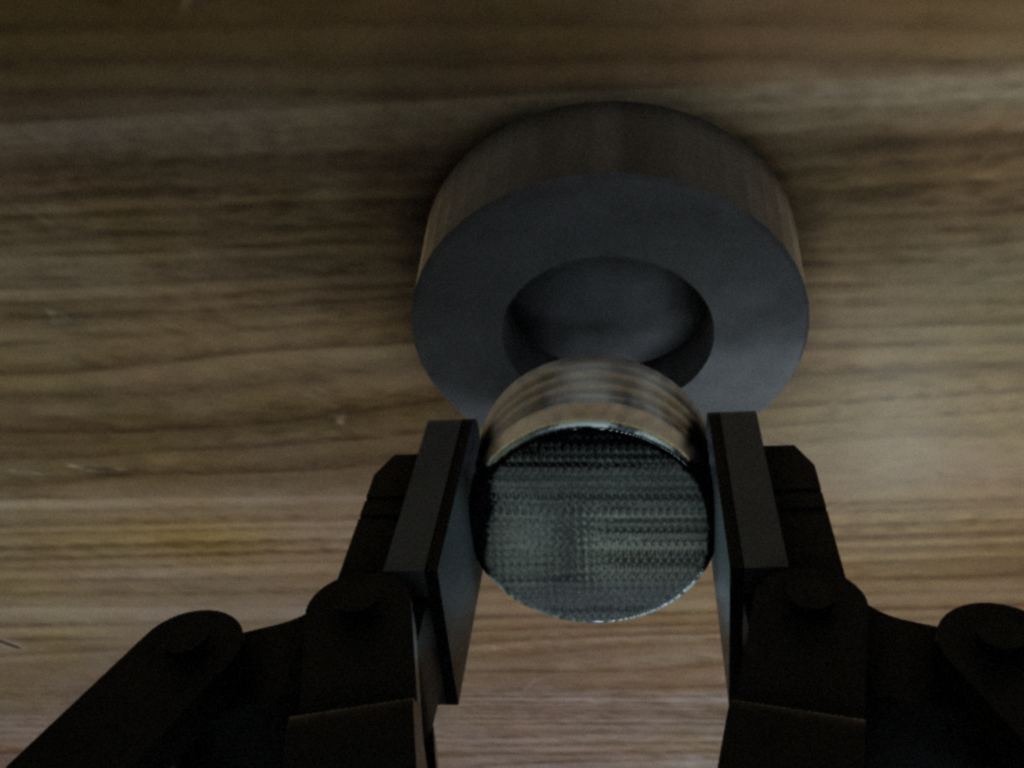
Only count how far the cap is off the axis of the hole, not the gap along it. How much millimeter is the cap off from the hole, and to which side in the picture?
1.8 mm to the left

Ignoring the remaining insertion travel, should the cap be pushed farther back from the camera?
Yes.

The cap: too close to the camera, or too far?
Too close

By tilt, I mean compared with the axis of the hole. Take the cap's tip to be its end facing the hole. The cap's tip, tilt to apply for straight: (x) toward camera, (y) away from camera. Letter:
x
